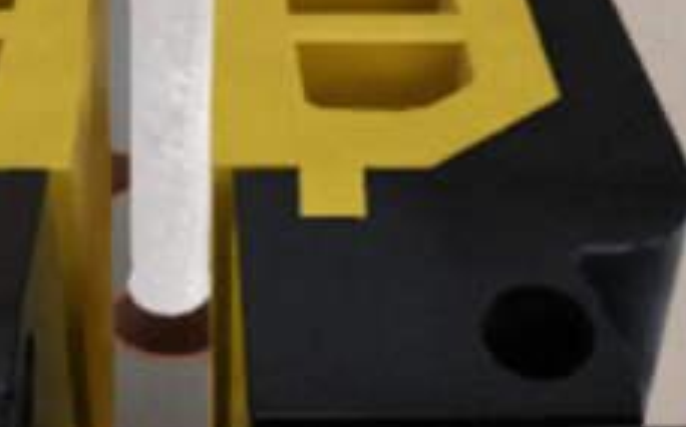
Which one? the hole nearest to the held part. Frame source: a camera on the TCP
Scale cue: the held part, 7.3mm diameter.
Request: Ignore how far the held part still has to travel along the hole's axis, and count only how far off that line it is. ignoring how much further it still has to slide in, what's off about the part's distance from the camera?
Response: it's too close
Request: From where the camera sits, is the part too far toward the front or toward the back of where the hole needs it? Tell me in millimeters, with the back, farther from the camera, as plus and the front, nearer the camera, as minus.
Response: -2.1 mm
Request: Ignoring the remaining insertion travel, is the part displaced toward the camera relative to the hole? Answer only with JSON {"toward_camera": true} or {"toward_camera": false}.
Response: {"toward_camera": true}
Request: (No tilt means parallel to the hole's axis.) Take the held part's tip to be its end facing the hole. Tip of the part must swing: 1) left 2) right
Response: 1
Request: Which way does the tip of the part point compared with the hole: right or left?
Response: Right
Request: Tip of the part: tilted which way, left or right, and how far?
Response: 4° to the right
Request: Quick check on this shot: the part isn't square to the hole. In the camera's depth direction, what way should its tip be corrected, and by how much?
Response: Toward the camera, 11°
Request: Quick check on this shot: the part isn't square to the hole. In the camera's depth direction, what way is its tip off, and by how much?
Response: Away from the camera, 11°
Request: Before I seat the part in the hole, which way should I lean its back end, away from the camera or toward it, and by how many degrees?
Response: Away from the camera, by 11 degrees.
